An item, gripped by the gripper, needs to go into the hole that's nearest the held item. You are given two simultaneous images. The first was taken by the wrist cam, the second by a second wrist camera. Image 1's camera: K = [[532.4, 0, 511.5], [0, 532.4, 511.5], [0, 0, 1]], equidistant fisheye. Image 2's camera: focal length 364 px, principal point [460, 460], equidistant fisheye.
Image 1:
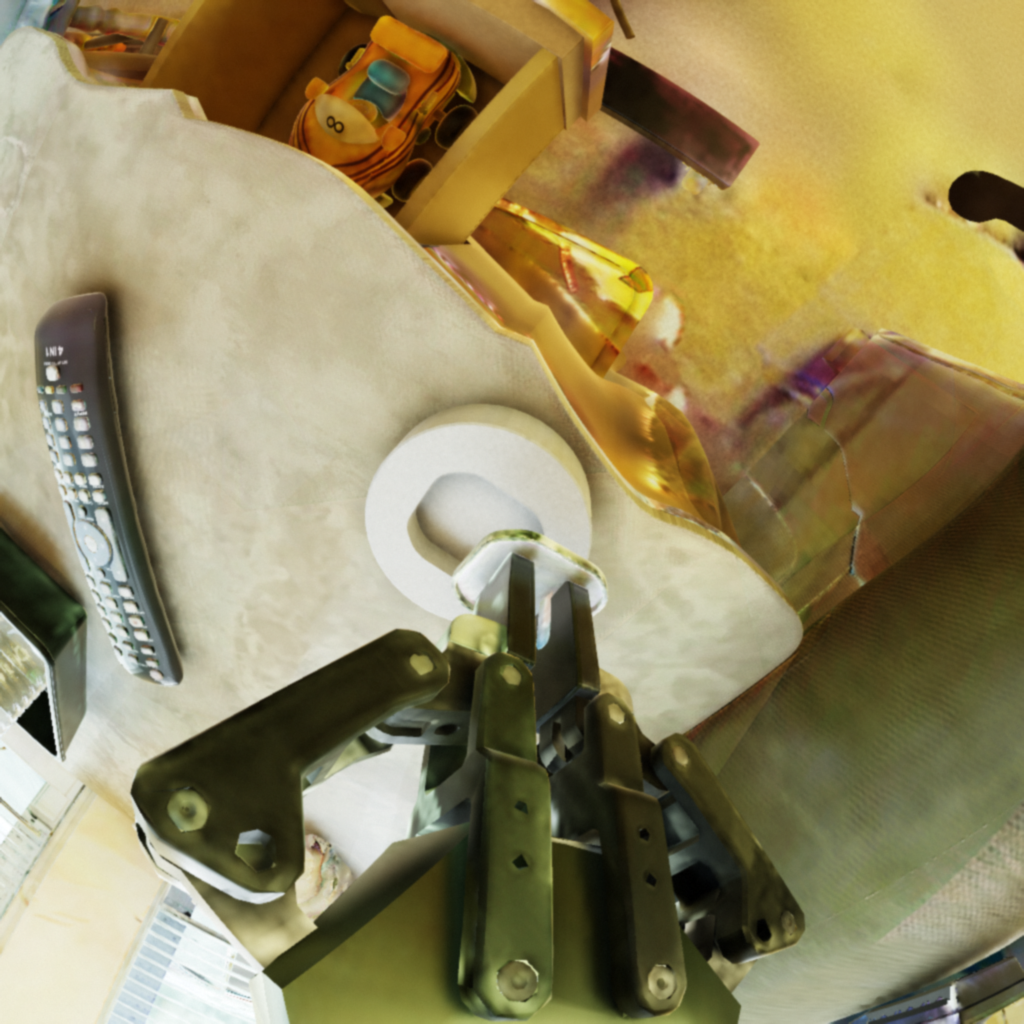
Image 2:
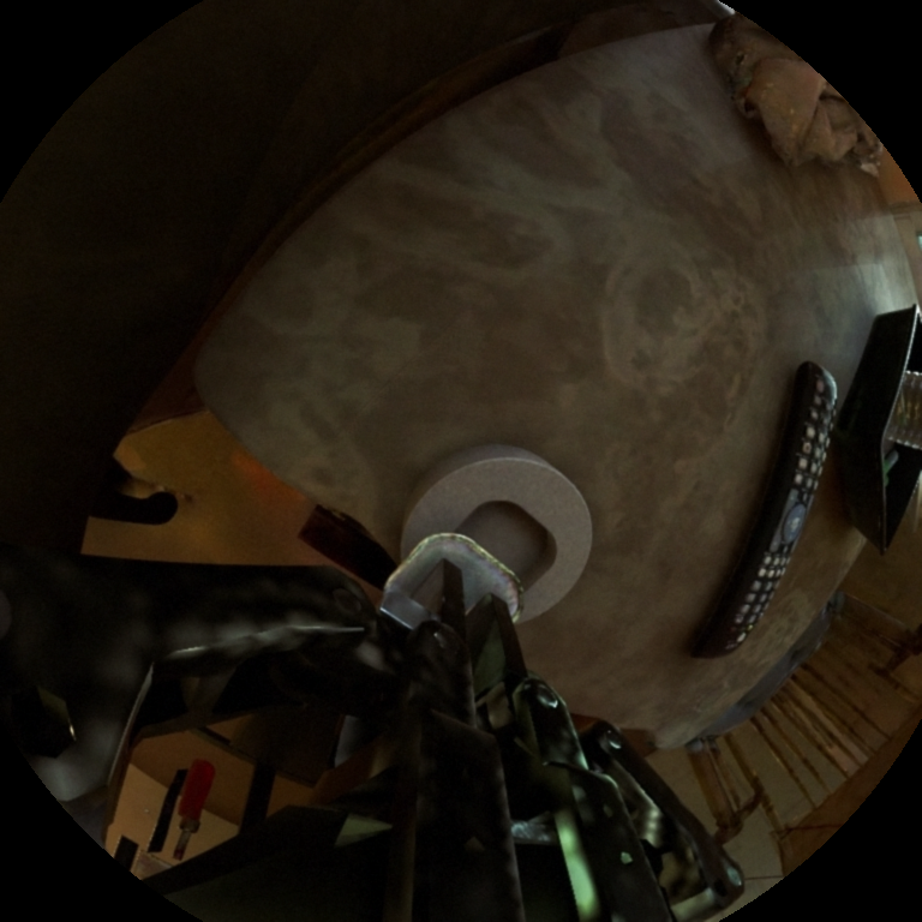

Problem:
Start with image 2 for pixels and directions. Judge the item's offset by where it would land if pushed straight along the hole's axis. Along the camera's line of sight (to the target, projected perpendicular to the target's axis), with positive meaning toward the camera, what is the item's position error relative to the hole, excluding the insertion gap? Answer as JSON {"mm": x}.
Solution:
{"mm": 6.8}
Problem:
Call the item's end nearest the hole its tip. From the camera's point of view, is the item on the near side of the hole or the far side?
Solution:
The near side.
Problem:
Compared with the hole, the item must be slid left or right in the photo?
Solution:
Right
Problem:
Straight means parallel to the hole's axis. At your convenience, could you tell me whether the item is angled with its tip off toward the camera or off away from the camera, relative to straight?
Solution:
Away
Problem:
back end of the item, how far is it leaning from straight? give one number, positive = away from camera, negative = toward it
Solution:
-12°
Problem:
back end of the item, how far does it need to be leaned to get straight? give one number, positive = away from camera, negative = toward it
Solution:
+12°
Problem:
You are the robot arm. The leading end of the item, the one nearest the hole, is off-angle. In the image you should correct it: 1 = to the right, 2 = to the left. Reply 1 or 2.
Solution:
1
